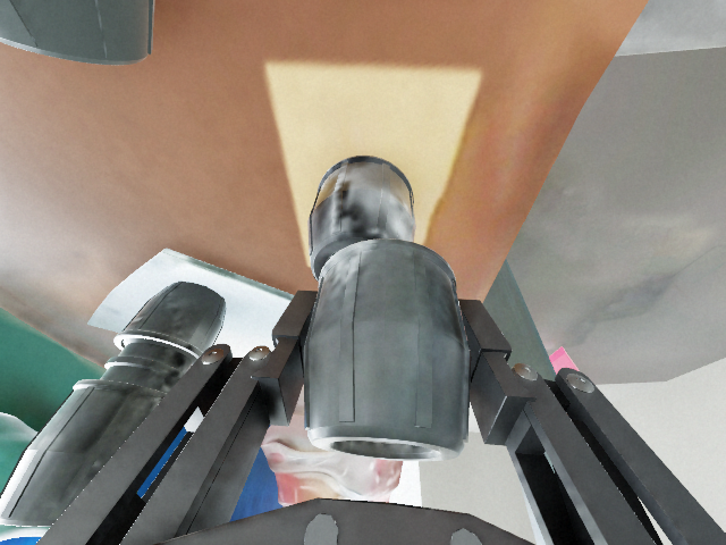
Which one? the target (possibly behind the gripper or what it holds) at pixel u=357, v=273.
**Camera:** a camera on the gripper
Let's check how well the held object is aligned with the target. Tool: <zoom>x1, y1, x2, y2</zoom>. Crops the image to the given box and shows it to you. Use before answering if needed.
<zoom>200, 160, 570, 530</zoom>
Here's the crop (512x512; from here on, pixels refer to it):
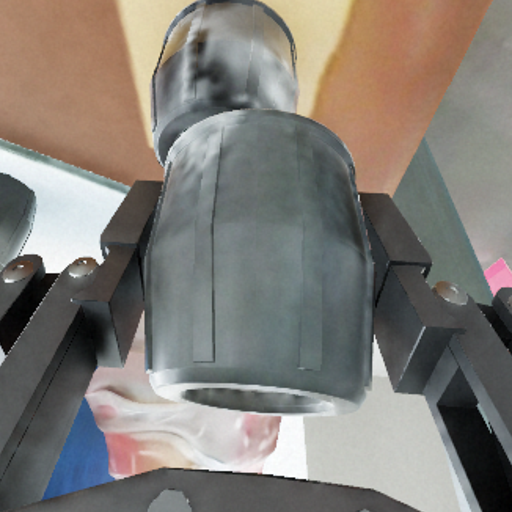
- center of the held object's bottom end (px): (257, 179)
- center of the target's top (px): (218, 156)
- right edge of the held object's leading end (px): (350, 185)
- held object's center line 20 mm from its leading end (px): (256, 252)
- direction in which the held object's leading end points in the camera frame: [0.07, -0.73, 0.68]
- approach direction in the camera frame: [0.06, -0.73, 0.68]
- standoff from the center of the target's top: 4.7 mm
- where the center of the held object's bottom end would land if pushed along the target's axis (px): (257, 165)
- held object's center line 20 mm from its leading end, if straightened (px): (257, 252)
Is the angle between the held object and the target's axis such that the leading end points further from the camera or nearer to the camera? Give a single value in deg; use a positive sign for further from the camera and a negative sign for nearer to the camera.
0
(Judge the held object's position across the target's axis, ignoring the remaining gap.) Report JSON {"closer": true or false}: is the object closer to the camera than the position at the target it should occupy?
{"closer": false}
